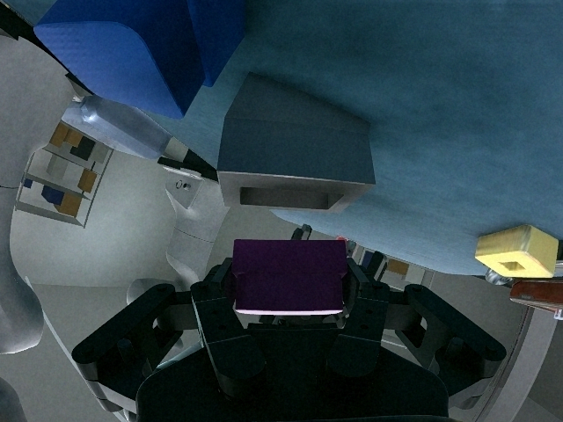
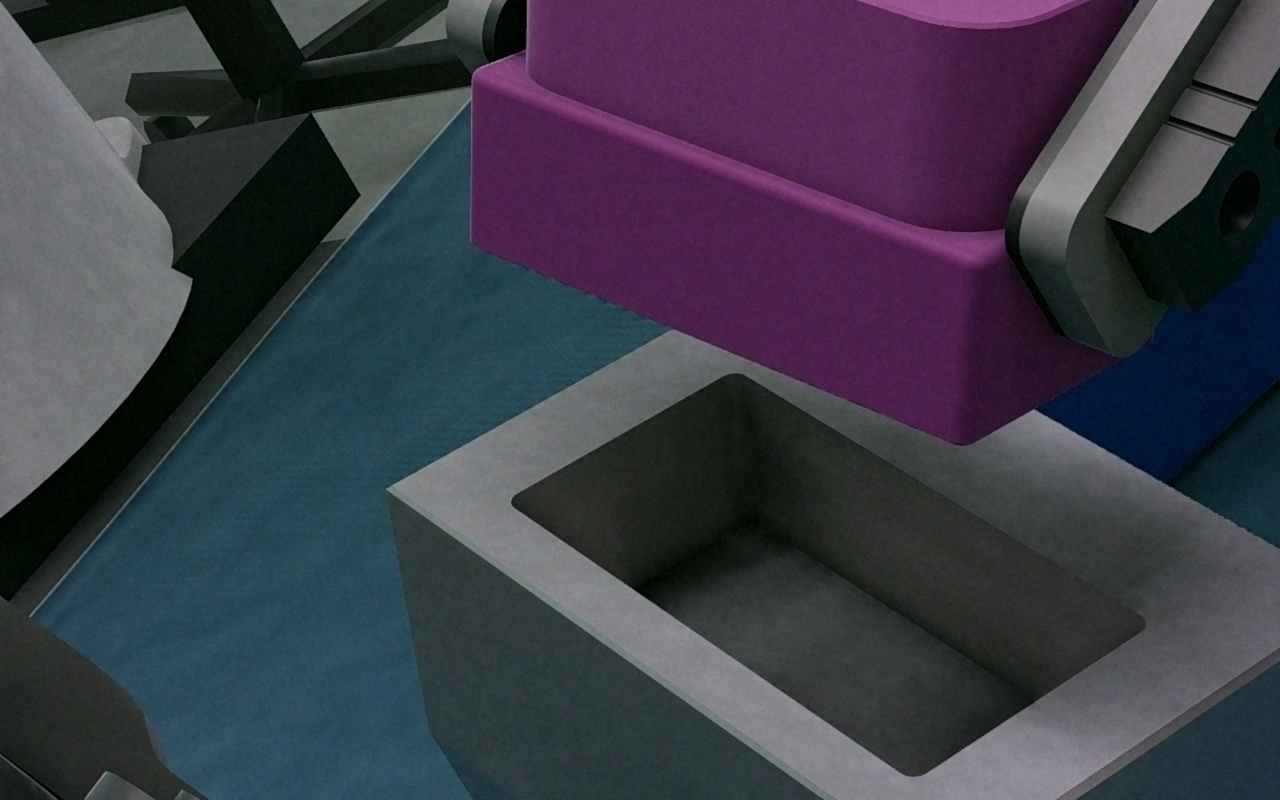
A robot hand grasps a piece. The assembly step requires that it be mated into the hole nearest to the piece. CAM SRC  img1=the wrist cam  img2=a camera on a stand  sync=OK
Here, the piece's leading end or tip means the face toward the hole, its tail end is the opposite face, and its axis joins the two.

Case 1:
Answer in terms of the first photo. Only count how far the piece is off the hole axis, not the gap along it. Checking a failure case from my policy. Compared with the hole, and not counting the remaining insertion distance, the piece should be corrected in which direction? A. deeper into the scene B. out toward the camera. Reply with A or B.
A
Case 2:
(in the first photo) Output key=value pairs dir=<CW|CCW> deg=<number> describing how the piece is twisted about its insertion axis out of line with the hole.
dir=CCW deg=10
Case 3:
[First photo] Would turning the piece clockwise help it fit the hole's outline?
Yes.
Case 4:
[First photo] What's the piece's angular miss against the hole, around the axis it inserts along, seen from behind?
10 degrees counterclockwise
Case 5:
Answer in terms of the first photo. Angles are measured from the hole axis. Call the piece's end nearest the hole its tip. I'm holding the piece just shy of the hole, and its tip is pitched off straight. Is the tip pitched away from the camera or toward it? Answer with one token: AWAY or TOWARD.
AWAY
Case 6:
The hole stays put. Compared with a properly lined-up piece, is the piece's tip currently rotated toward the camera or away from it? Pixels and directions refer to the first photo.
The tip is rotated 11° away from the camera.
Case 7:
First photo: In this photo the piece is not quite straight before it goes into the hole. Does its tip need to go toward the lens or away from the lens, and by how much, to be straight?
Toward the lens, 11°
